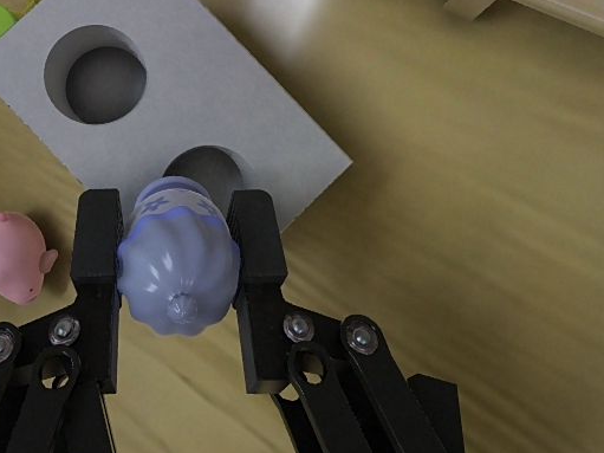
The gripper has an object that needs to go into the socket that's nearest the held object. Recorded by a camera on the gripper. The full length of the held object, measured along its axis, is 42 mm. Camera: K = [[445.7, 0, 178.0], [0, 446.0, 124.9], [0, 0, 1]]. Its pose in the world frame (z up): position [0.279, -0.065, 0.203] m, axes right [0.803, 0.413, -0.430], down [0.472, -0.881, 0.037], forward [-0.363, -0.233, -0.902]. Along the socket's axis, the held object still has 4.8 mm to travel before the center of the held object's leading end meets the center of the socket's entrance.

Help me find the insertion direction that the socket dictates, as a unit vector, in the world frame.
[-0.36, -0.29, -0.89]
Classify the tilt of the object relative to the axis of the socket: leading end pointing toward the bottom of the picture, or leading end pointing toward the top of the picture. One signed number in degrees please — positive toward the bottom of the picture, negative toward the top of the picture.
-13.3
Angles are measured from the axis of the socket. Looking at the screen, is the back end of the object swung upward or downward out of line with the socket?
downward
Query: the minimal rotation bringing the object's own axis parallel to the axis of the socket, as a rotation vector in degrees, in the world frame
[-10, -6, 6]
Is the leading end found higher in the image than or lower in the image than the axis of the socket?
lower
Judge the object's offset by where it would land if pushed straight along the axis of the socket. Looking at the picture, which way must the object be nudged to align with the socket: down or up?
Up
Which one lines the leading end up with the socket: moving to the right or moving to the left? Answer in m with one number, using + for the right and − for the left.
0.009
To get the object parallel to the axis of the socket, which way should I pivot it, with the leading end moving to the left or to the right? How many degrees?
right, 0.8°
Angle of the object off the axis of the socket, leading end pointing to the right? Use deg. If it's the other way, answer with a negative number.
-0.8
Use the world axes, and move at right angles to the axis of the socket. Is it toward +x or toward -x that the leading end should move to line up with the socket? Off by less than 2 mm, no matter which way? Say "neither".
+x
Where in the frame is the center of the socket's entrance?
[209, 196]
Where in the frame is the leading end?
[174, 214]
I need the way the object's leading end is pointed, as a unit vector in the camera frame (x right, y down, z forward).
[-0.04, -0.18, 0.98]
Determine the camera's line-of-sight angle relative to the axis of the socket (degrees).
8.4°
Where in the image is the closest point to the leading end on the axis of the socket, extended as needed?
[211, 198]
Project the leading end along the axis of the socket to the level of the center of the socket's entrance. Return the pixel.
[173, 211]
